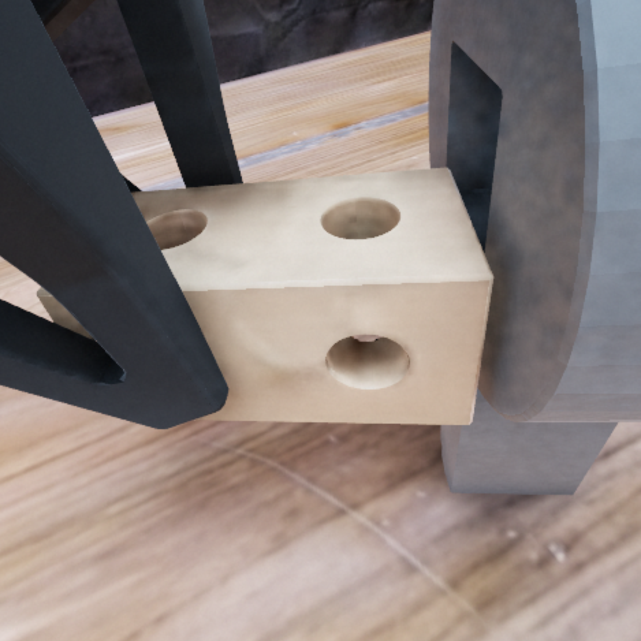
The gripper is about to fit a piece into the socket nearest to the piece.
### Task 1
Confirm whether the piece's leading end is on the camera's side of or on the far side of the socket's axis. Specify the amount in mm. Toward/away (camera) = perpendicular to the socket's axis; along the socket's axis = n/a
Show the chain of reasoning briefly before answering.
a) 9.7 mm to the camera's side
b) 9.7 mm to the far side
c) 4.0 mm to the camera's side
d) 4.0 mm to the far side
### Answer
Leading end at [460, 289], socket at [465, 157]
Gap along the axis ≈ 3.0 mm
Pushed straight in, it lands at [480, 288]
Its miss has a component of 5.9 px towards the camera
Scale that way ≈ 1.46 px/mm
Offset = 5.9 / 1.46 = 4.0 mm
So: c

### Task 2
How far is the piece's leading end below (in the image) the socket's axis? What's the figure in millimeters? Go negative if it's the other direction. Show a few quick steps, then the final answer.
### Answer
Leading end at [460, 289], socket at [465, 157]
Gap along the axis ≈ 3.0 mm
Pushed straight in, it lands at [480, 288]
Its miss has a component of 131.7 px down in the image
Scale that way ≈ 6.06 px/mm
Offset = 131.7 / 6.06 = 21.7 mm
So: 21.7

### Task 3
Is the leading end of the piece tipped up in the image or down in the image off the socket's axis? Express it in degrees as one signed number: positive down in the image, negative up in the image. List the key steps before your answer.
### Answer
Leading end at [460, 289]
30 mm back along its center line: [279, 295]
If it were straight, that would be at [279, 299]
The difference has a component of 3.4 px up in the image
At about 5.75 px/mm, that's 3.4 / 5.75 = 0.6 mm
Its rear end leans asin(0.6 / 30) = 1° that way, so its leading end points down in the image
So: 1

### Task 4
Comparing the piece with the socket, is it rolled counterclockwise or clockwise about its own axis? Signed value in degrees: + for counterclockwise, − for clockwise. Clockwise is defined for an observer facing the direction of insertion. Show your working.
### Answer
Across its leading end, its midline runs from [454, 352] to [468, 210]
Matched to the socket, that would run from [454, 351] to [468, 210]
So it's rolled about 1° counterclockwise
So: 1
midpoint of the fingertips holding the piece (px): [222, 338]
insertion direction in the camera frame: [0.98, -0.07, -0.16]
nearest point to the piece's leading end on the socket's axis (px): [446, 159]
